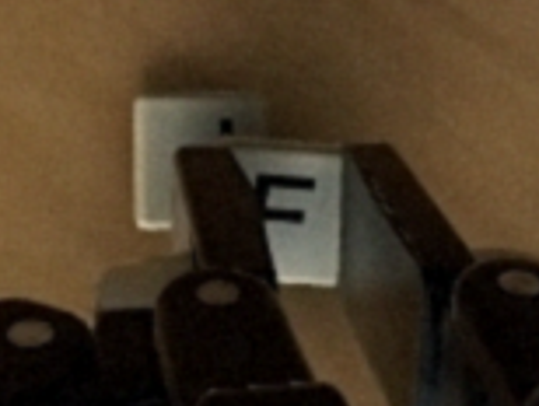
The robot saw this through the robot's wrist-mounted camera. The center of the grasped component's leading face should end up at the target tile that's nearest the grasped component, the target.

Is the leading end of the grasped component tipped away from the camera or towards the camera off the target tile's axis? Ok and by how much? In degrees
Away, 9°

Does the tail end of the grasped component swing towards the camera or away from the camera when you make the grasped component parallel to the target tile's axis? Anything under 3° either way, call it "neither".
Away

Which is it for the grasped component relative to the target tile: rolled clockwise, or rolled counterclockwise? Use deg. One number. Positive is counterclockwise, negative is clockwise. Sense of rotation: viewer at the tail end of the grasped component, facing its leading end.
-5

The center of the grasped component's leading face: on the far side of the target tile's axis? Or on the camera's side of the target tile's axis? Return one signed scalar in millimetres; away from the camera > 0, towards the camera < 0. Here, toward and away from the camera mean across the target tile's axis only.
7.2

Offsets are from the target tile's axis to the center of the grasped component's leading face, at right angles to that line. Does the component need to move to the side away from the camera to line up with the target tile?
No

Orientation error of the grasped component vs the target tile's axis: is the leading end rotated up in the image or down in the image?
Up

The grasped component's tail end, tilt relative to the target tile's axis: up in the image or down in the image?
Down

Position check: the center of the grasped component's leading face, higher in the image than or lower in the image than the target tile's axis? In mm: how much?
Lower, 6.9 mm

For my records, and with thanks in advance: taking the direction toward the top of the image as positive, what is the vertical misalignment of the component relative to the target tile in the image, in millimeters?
-6.9 mm
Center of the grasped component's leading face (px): x=275, y=205
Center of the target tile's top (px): x=205, y=159
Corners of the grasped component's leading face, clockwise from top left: x=215, y=131, x=355, y=144, x=334, y=276, x=197, y=265
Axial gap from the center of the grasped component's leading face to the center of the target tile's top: 7.1 mm
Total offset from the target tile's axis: 10.0 mm
